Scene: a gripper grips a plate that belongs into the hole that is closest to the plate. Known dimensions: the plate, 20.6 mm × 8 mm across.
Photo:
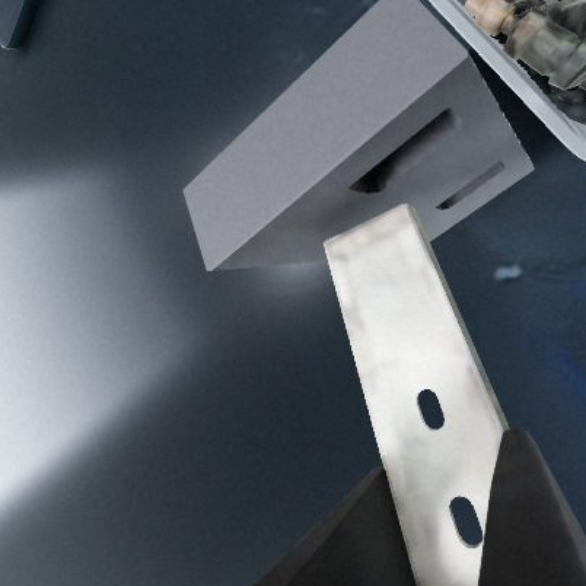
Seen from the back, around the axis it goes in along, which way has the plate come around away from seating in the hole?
Clockwise
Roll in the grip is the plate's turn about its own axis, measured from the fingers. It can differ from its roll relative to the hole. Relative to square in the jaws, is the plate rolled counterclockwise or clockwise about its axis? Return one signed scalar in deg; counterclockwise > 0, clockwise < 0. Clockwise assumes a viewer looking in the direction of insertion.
-3
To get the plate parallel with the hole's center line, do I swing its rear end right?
yes
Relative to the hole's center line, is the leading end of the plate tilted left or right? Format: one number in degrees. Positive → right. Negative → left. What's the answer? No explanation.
9
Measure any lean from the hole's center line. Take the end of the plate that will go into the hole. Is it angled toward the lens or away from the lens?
Away from the lens
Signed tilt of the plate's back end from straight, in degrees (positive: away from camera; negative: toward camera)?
-4°
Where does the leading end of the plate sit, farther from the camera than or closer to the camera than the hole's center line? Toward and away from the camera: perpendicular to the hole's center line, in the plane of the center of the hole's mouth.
farther
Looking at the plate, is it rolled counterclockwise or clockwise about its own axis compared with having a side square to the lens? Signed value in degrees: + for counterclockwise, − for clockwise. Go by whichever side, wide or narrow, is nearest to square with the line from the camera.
17
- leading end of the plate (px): [370, 225]
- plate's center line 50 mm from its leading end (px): [480, 538]
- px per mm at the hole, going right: 4.7
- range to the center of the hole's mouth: 8.0 cm
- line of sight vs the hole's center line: 69°
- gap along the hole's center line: 6.8 mm
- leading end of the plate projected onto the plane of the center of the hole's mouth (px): [355, 199]
